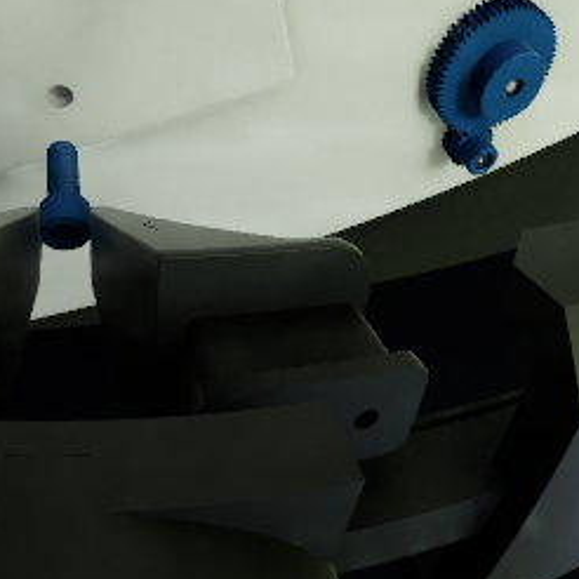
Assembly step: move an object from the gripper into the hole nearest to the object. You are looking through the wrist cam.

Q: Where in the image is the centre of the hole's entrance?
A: [58, 97]
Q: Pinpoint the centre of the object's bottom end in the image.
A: [62, 151]
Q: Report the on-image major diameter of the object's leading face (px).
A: 31 px
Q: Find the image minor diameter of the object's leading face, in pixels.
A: 23 px
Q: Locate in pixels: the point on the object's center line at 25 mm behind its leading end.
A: [64, 223]
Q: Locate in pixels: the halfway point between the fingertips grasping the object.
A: [70, 221]
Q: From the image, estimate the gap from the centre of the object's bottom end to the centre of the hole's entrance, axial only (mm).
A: 35 mm
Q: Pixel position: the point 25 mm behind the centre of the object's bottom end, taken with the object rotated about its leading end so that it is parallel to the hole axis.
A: [65, 222]
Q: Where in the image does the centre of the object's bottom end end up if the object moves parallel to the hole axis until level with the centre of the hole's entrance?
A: [58, 76]
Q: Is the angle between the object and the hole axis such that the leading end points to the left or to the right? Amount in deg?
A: right, 0.4°
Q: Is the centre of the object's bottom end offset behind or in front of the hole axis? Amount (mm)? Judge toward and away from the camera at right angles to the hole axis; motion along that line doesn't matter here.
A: in front, 8 mm
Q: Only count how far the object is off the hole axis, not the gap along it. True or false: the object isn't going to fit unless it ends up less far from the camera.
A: False
